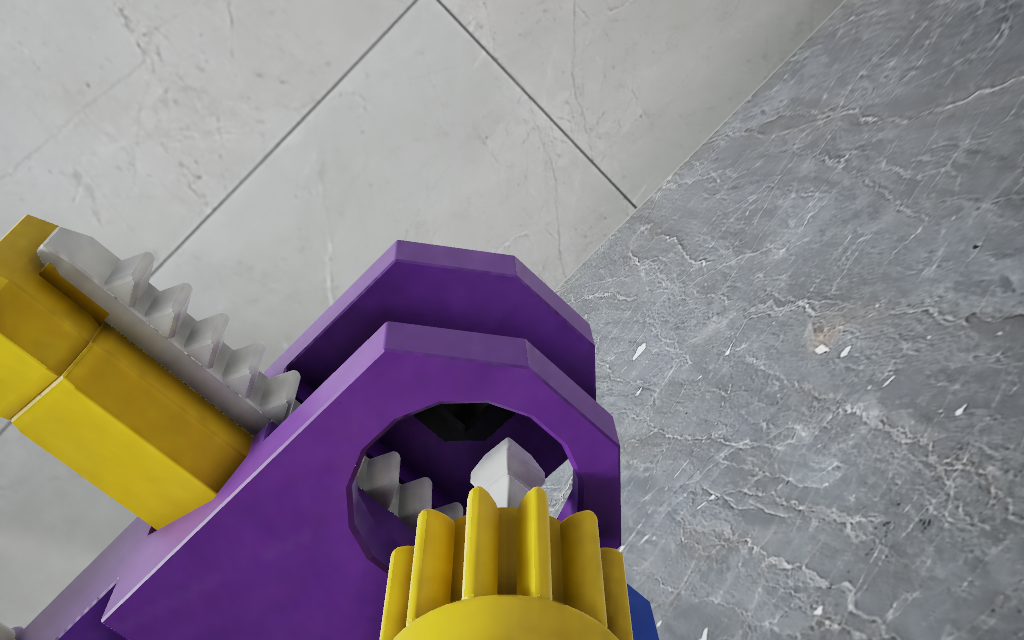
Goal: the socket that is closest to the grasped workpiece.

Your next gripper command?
Swing the grasped workpiece's tail end 3.2° to the right and 5.3° nearer to the camera, pivoting on its leading end. Move the grasped workpiece 6 mm to the left and 2 mm further from the camera. Then slide it straight in.
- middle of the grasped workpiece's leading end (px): (508, 455)
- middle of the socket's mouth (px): (463, 396)
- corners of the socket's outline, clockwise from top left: (427, 396), (463, 363), (500, 396), (463, 427)
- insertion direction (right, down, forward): [-0.05, -0.43, 0.90]
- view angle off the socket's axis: 29.1°
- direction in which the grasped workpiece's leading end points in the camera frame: [0.00, -0.51, 0.86]
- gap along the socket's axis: 20 mm
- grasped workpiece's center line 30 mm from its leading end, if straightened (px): (521, 603)
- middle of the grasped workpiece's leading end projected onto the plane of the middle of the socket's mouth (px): (501, 383)
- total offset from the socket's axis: 6 mm
